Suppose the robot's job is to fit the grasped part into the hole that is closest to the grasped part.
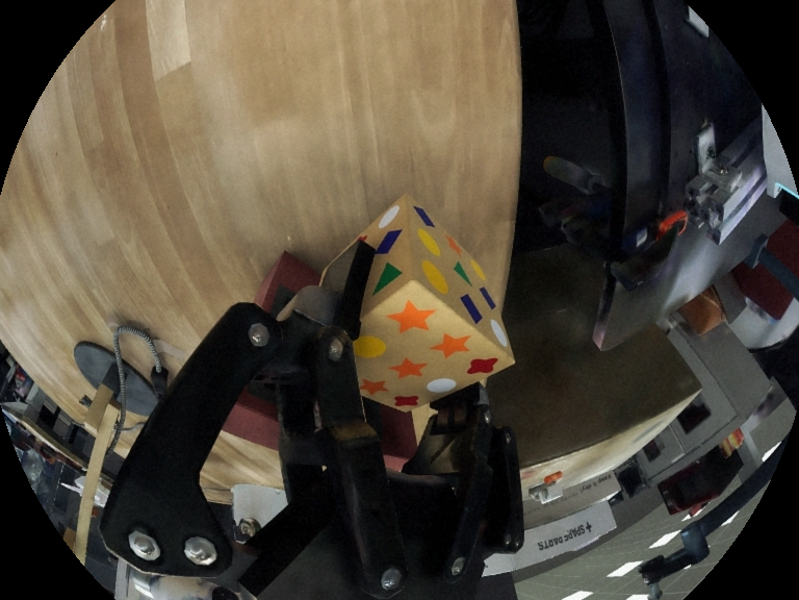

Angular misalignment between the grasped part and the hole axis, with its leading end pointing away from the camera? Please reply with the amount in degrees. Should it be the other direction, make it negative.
7
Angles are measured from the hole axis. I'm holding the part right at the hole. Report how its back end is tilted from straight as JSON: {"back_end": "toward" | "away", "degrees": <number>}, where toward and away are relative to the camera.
{"back_end": "toward", "degrees": 7}
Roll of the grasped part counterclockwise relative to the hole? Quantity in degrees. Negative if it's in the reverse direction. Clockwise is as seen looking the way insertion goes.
-1
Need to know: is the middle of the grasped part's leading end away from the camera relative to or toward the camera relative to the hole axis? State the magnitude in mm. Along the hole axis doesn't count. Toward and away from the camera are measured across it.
Away, 4 mm
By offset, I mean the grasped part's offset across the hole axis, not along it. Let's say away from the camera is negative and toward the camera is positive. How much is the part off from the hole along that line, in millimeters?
-4 mm
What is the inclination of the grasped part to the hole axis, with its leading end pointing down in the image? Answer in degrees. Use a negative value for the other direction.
-4
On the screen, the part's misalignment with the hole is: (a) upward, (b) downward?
(b) downward
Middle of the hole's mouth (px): x=326, y=360
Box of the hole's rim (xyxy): [263, 294, 373, 428]
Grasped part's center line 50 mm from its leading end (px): x=447, y=281
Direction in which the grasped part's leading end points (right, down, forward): [-0.71, 0.51, 0.48]
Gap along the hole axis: 21 mm
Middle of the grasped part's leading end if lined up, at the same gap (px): x=353, y=337
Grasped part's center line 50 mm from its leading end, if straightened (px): x=444, y=271
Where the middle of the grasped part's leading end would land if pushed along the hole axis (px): x=334, y=362
